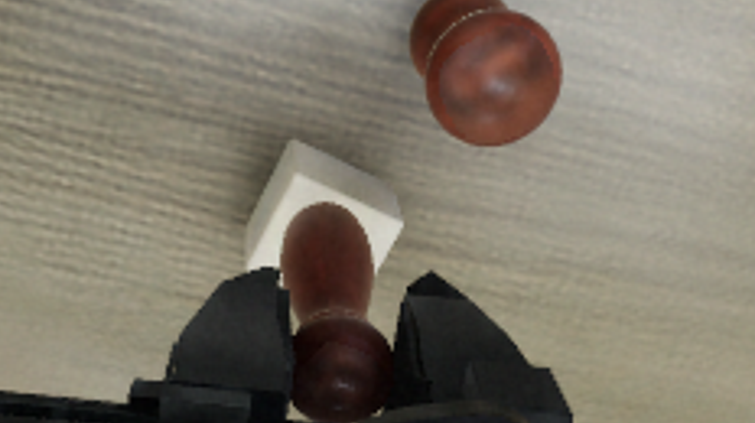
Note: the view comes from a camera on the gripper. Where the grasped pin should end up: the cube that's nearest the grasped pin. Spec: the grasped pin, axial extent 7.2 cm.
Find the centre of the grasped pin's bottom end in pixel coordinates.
(323, 238)
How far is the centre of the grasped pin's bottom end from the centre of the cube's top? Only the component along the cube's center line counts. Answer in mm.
28 mm
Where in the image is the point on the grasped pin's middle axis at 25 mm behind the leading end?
(328, 281)
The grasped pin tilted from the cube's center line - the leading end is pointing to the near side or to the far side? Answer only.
far side
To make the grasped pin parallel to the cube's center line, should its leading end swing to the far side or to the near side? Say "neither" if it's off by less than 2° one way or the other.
near side
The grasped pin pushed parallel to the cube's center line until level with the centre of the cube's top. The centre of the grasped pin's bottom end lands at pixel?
(319, 195)
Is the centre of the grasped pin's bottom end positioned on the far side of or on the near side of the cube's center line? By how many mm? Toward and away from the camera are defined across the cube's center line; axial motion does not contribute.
14 mm to the near side
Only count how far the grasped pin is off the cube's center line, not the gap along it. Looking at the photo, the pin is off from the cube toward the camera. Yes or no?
Yes
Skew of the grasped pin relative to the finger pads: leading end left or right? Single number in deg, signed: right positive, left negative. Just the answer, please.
0
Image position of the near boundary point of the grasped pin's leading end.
(319, 200)
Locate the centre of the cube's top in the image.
(324, 248)
